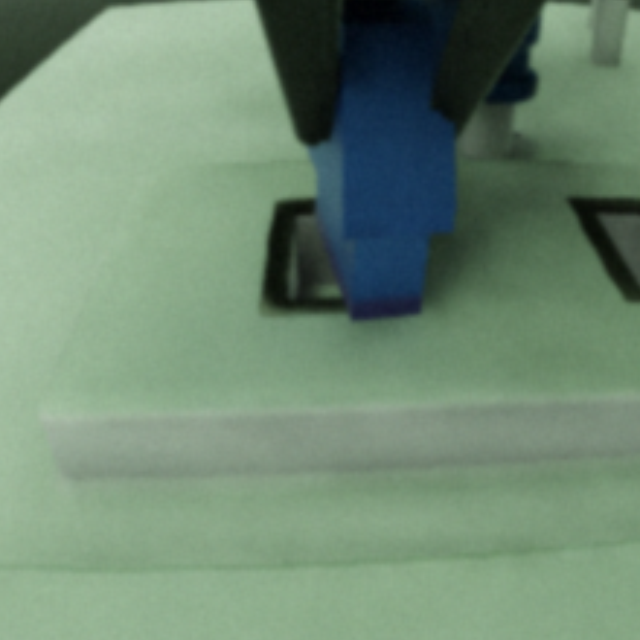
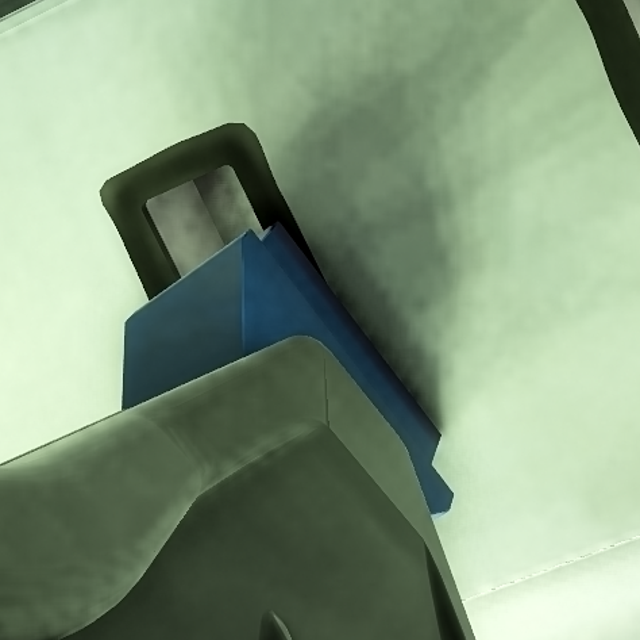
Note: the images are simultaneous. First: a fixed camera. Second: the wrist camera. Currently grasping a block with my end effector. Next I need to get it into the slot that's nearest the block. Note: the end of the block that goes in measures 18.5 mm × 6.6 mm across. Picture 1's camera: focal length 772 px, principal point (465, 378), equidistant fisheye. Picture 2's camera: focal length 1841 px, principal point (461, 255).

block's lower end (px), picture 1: (363, 262)
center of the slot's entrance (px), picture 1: (324, 248)
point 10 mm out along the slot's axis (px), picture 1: (322, 161)
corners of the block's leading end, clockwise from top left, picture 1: (315, 219), (373, 215), (420, 314), (351, 321)
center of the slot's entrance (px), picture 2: (246, 310)
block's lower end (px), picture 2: (323, 355)
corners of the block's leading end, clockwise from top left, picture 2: (203, 274), (278, 220), (442, 435), (366, 485)
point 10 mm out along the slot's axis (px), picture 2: (201, 353)
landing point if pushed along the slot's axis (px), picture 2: (326, 351)
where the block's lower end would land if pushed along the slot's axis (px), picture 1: (363, 270)

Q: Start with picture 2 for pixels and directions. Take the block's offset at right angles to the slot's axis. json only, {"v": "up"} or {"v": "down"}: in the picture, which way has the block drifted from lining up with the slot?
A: {"v": "down"}

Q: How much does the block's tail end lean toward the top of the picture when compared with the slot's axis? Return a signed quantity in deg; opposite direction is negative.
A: -1.0

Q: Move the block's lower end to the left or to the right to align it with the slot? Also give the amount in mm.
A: left, 6 mm

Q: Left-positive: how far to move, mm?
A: 6 mm

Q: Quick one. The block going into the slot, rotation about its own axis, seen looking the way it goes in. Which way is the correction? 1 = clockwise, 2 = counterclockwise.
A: 1

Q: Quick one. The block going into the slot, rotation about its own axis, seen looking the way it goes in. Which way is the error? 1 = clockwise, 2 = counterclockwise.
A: 2

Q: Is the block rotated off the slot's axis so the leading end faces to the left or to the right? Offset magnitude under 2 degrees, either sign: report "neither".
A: left

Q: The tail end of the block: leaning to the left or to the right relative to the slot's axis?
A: right
